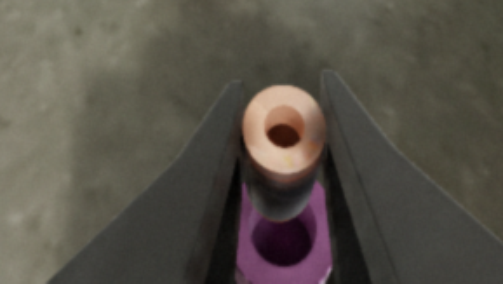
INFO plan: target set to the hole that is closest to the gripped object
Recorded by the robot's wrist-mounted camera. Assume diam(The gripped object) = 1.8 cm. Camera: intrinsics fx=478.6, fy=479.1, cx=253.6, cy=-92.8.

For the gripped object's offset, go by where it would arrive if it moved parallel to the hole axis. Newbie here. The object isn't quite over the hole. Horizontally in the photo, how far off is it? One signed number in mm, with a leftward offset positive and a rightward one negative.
+2.2 mm

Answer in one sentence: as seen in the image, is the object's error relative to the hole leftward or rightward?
Its error is leftward.

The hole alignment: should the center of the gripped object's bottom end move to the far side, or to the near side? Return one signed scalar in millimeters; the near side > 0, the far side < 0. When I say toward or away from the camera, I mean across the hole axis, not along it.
+6.0

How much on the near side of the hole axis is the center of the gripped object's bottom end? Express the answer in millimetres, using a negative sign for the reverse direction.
-6.0

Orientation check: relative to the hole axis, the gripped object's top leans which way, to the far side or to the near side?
Near side

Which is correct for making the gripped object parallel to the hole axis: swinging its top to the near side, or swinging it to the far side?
Far side

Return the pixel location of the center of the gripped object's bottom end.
(277, 188)

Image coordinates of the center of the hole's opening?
(282, 225)

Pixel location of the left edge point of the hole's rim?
(248, 220)

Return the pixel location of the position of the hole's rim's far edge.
(285, 187)

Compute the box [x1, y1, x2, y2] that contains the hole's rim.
[248, 187, 316, 266]

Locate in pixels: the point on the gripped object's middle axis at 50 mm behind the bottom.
(283, 137)

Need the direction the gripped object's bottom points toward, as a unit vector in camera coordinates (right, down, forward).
[0.02, 0.66, 0.75]

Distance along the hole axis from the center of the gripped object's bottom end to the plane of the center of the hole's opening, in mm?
Hard to tell from nearly end-on: probably 9 to 26 mm. A look from the side would settle it.

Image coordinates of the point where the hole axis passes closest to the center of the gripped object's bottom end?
(283, 213)

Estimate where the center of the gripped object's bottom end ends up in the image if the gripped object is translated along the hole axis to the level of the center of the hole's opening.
(277, 201)

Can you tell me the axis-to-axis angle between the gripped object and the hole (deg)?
7 degrees

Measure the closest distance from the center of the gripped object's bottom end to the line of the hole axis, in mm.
6.3 mm
